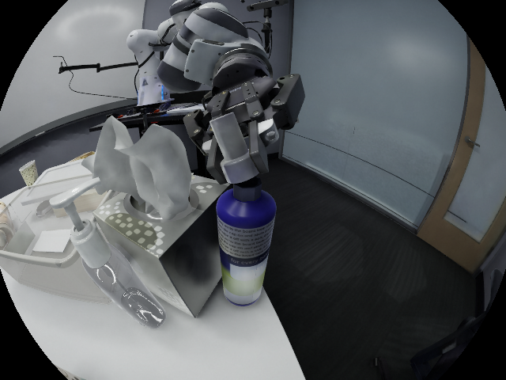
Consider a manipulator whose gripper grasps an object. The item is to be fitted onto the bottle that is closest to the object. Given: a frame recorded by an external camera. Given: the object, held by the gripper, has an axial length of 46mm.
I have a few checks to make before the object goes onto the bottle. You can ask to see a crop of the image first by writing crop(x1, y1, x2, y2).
crop(200, 110, 310, 220)
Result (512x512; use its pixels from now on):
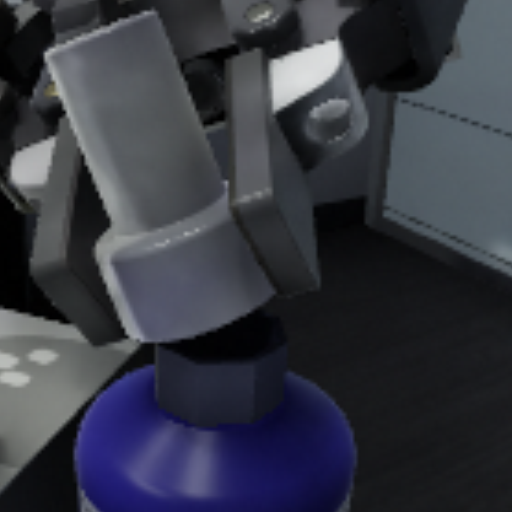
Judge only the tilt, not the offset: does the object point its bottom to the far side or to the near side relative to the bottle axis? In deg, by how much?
near side, 4 degrees
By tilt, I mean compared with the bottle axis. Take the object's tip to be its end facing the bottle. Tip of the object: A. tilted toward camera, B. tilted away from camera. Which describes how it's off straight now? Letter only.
A
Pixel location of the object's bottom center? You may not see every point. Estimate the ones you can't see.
(206, 297)
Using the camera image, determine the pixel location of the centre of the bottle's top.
(220, 330)
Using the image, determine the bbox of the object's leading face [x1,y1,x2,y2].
[125, 257, 289, 343]
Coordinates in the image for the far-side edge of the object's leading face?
(209, 266)
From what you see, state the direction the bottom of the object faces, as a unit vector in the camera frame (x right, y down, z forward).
[0.33, 0.84, 0.44]
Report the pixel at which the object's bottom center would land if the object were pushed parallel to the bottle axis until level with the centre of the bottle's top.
(205, 330)
